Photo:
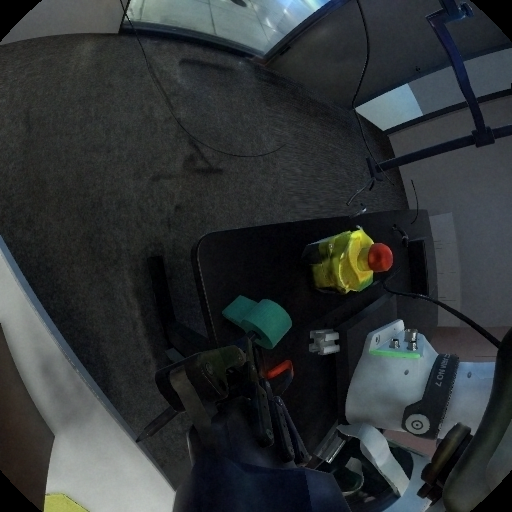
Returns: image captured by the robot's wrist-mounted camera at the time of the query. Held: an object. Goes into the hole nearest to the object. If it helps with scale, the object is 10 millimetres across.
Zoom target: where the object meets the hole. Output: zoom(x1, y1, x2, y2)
zoom(190, 280, 290, 380)
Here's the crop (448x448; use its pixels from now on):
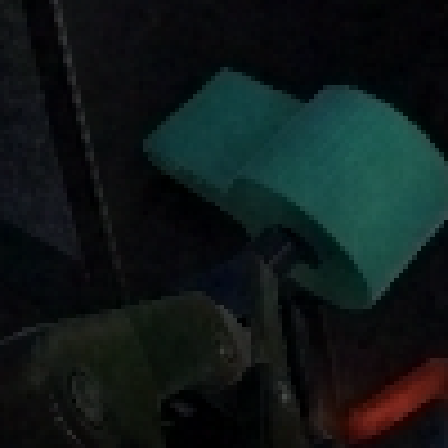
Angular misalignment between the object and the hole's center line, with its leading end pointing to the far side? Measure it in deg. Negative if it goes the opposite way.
-1
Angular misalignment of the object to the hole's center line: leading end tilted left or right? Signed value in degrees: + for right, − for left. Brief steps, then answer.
Leading end at (284, 242)
10 mm back along its center line: (250, 276)
If it were straight, that would be at (251, 276)
The difference has a component of 0.3 px left
At about 5.07 px/mm, that's 0.3 / 5.07 = 0.1 mm
Its rear end leans asin(0.1 / 10) = 1° that way, so its leading end points right
Answer: 1
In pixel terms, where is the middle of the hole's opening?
(297, 246)
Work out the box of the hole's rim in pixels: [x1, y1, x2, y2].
[274, 225, 320, 268]
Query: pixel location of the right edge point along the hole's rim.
(319, 267)
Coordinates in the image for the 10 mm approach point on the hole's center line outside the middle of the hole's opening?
(264, 281)
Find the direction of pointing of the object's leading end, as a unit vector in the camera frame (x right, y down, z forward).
[0.65, -0.55, 0.51]
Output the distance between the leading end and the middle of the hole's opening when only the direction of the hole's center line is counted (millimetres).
1.3
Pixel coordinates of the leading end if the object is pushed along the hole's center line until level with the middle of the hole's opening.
(288, 237)
